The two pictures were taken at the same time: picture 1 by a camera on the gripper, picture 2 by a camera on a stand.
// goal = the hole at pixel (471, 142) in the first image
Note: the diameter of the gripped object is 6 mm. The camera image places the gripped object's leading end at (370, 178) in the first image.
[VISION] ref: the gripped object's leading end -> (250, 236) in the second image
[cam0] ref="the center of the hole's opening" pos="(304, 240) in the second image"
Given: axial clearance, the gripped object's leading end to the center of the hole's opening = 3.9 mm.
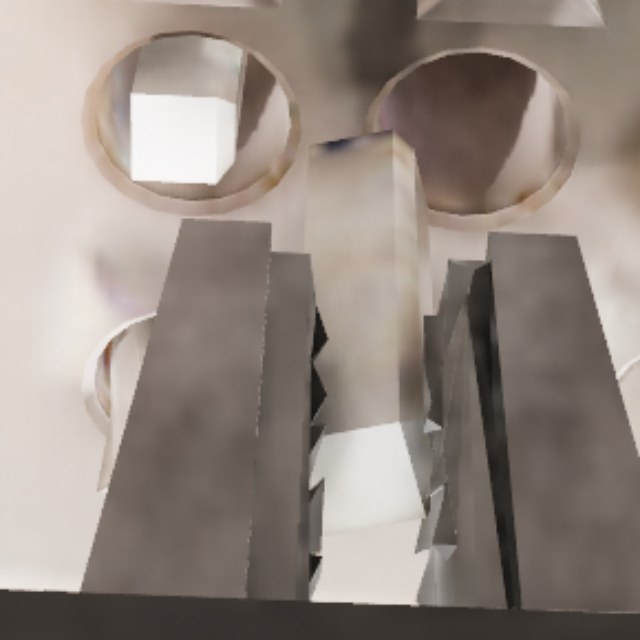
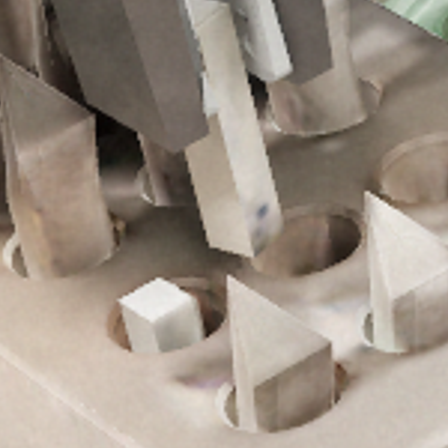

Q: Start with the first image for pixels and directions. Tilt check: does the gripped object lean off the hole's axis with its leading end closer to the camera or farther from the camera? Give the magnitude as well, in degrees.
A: farther, 1.3°
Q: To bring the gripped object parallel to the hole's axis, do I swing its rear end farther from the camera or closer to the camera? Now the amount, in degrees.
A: farther, 1.3°
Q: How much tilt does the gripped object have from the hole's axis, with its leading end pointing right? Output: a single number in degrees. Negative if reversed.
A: -0.6
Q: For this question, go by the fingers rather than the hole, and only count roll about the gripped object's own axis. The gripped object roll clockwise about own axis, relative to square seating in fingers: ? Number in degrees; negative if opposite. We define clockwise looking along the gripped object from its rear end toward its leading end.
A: -15.9
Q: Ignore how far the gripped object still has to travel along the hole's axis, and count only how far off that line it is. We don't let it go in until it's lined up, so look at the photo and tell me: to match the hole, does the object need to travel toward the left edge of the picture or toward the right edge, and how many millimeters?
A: Toward the right edge, 6.1 mm
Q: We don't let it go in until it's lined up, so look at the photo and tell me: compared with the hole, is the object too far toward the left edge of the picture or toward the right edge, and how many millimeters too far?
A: Toward the left edge, 6.1 mm
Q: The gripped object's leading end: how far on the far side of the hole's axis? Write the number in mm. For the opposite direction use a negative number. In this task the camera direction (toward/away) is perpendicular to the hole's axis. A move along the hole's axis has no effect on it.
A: -0.2
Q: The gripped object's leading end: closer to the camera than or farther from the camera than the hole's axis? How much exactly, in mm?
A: closer, 0.2 mm
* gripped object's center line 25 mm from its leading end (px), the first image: (371, 455)
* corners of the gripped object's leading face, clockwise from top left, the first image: (308, 145), (409, 125), (430, 210), (332, 229)
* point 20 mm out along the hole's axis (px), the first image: (485, 348)
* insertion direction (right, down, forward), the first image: [-0.02, -0.51, 0.86]
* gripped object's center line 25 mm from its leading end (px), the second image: (196, 23)
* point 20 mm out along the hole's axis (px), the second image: (264, 74)
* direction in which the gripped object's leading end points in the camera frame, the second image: [0.23, 0.84, 0.50]
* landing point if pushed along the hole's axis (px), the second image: (258, 268)
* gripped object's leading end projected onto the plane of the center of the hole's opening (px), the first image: (370, 142)
